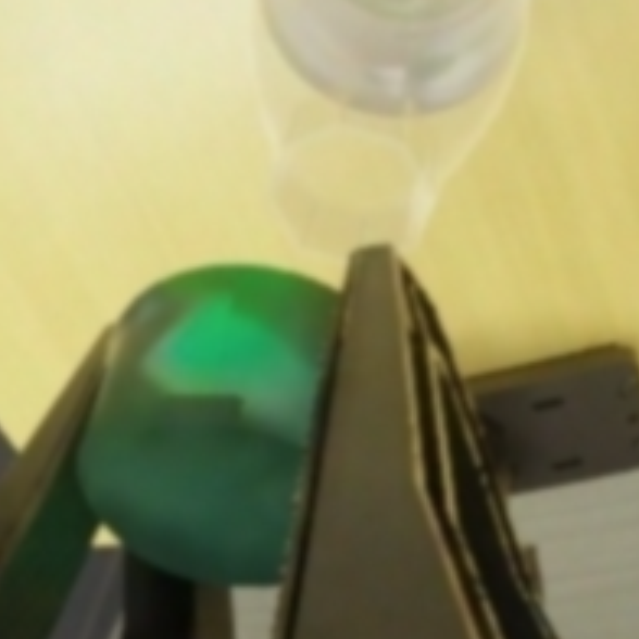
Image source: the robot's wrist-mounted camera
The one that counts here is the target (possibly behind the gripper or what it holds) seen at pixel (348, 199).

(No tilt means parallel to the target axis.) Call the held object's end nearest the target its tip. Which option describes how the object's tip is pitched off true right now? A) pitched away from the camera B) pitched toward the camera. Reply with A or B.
B
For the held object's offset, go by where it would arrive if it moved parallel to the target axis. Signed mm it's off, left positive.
6 mm
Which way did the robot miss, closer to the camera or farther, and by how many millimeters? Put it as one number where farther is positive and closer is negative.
-1 mm
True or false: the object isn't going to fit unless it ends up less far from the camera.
False
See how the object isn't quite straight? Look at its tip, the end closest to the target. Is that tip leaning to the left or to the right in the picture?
Left
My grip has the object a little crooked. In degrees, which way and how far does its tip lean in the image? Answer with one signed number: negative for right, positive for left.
5.0°
